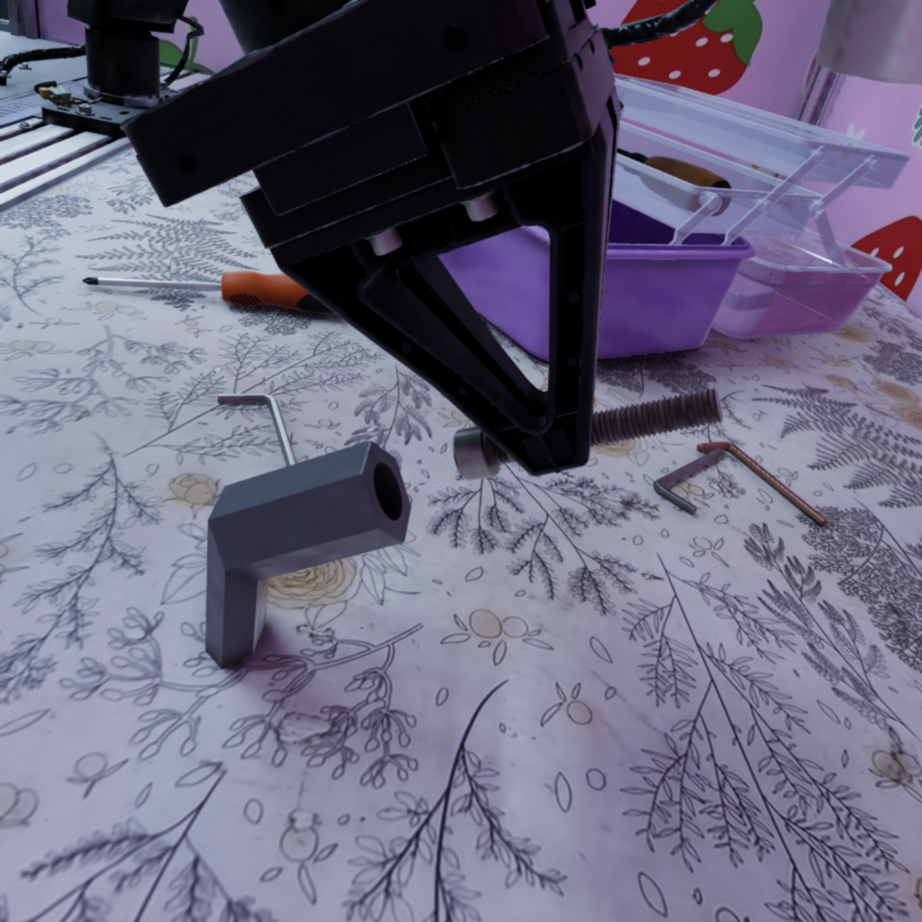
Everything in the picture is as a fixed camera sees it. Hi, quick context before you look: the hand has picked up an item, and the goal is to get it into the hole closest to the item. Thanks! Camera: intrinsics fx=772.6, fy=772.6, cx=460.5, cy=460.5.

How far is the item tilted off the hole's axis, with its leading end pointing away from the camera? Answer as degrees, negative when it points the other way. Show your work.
If it were straight, the item would be seen about 73° from end-on
It's seen about 70° from end-on
Its back end leans 73 - 70 = 3° towards the camera, so its leading end points away from the camera
So: 3
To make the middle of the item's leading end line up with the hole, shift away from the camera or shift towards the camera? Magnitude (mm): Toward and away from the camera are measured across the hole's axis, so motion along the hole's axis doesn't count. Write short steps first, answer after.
Leading end at (461, 455), hole at (388, 491)
Gap along the axis ≈ 20.4 mm
Pushed straight in, it lands at (389, 476)
Its miss has a component of 5.6 px away from the camera
Scale that way ≈ 1.53 px/mm
Offset = 5.6 / 1.53 = 3.7 mm
So: 3.7 mm towards
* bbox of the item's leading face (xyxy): [451, 430, 471, 481]
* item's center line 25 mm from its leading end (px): (557, 436)
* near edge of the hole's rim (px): (376, 495)
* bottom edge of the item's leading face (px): (467, 481)
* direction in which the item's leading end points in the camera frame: [-0.92, 0.18, 0.34]
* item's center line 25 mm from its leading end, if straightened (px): (556, 427)
